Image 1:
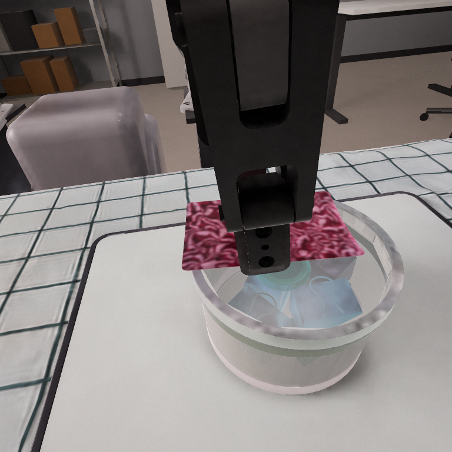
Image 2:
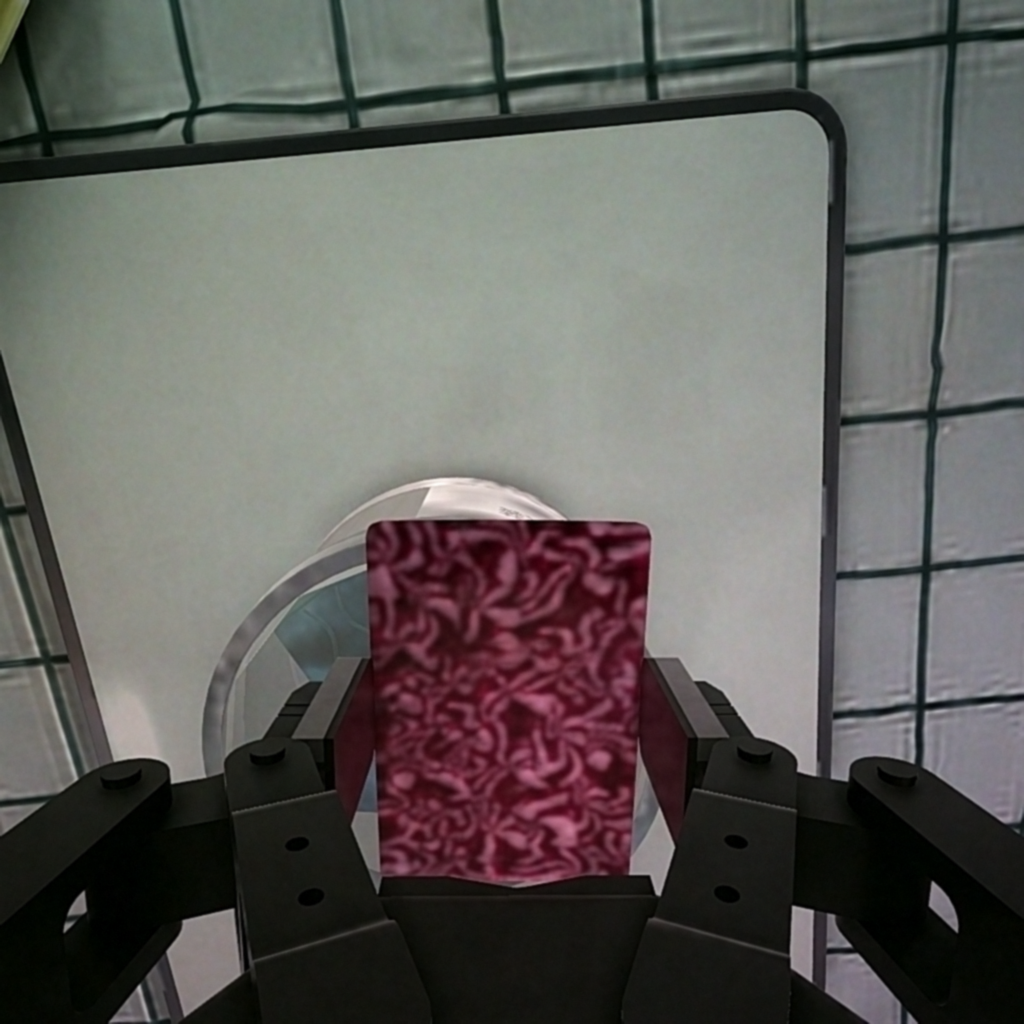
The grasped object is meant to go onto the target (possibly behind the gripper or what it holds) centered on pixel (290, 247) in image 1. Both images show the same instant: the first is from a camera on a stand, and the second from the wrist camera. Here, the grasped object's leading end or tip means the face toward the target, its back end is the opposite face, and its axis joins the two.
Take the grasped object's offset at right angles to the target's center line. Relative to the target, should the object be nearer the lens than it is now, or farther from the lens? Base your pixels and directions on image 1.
Nearer
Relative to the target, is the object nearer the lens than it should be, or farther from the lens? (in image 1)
Farther
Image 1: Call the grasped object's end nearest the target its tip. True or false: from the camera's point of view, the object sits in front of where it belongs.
False
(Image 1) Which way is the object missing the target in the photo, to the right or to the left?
It's missing it to the left.
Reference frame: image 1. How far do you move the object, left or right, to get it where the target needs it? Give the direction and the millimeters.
14 mm right
